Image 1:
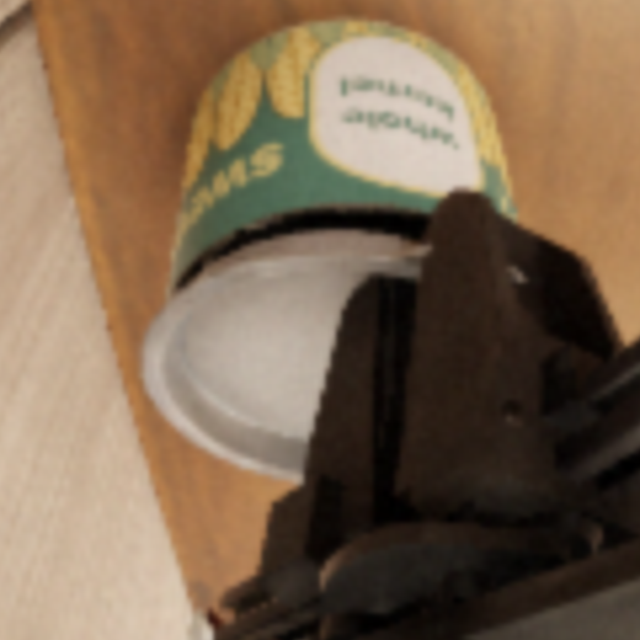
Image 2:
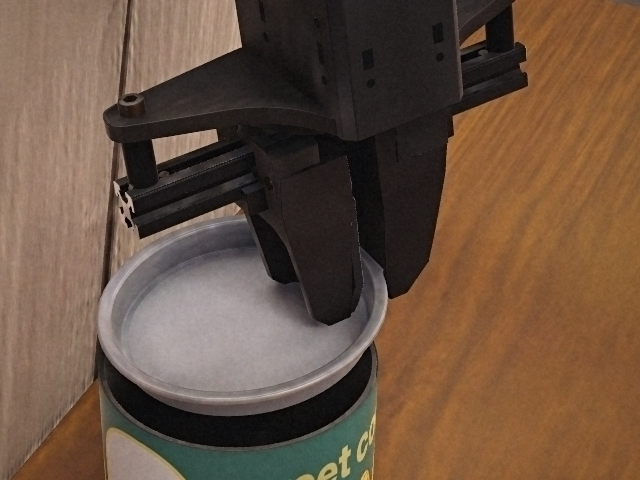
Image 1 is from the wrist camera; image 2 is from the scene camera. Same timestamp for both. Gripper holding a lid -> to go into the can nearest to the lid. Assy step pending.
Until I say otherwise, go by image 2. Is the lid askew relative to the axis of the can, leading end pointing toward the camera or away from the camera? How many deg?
1.9° away
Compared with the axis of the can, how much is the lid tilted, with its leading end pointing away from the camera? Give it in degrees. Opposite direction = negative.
1.9
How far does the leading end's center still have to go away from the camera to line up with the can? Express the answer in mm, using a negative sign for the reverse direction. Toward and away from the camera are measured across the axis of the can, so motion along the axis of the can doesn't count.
-4
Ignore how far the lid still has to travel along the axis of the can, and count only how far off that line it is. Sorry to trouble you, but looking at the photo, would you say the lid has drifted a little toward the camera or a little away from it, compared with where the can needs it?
away
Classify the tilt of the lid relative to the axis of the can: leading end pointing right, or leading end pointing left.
Right
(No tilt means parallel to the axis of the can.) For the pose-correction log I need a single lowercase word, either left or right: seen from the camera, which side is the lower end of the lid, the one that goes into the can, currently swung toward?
right
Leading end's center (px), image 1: [349, 349]
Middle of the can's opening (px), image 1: [351, 342]
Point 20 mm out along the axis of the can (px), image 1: [354, 436]
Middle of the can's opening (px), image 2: [238, 359]
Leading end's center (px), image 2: [245, 329]
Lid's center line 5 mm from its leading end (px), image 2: [242, 312]
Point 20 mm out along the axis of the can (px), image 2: [237, 291]
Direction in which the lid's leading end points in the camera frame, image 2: [0.08, 0.79, 0.61]
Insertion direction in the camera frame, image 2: [-0.02, 0.81, 0.58]
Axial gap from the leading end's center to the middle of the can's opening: 6 mm
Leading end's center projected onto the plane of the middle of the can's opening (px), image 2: [245, 348]
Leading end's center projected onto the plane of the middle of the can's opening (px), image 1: [348, 324]
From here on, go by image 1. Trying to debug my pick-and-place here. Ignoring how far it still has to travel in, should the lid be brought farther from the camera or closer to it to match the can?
Farther
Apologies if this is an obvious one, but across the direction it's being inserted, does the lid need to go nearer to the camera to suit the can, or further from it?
further
